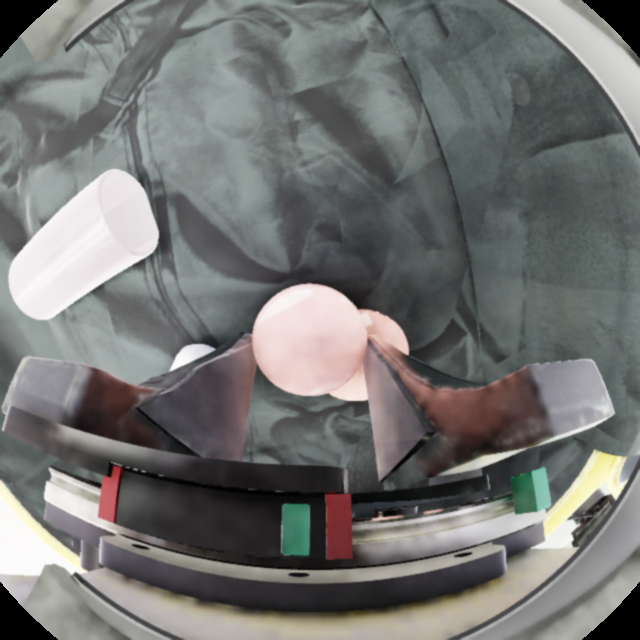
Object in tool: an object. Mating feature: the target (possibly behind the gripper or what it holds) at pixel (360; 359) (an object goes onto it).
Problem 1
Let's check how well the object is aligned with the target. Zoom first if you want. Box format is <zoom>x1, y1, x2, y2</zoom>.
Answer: <zoom>100, 110, 490, 500</zoom>
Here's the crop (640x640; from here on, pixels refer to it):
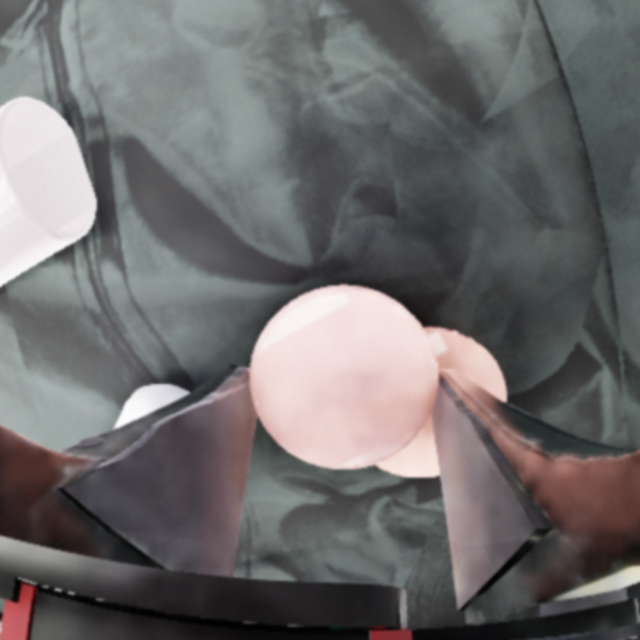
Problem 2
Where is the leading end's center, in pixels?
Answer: [344, 376]
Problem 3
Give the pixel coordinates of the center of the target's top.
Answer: [427, 409]
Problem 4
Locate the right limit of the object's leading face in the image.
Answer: [433, 357]
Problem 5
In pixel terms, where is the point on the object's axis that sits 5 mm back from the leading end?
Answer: [344, 381]
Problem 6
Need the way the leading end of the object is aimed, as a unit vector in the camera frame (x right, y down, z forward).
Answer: [-0.04, -0.20, 0.98]
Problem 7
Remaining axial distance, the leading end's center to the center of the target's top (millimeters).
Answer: 8 mm
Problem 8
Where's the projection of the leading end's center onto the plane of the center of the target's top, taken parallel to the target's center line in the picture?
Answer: [344, 367]
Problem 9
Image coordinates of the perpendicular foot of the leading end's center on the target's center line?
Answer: [431, 420]
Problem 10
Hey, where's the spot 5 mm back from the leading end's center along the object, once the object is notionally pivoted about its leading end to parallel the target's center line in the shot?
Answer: [344, 383]
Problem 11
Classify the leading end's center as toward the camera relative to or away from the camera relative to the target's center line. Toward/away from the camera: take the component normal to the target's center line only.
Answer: Toward
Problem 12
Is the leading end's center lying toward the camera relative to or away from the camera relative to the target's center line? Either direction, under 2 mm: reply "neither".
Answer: Toward
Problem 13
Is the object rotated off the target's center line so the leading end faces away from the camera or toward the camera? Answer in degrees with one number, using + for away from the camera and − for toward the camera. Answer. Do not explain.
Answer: 6
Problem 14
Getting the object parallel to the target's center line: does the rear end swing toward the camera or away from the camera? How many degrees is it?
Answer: Away, 6°
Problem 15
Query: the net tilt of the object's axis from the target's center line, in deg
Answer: 6°
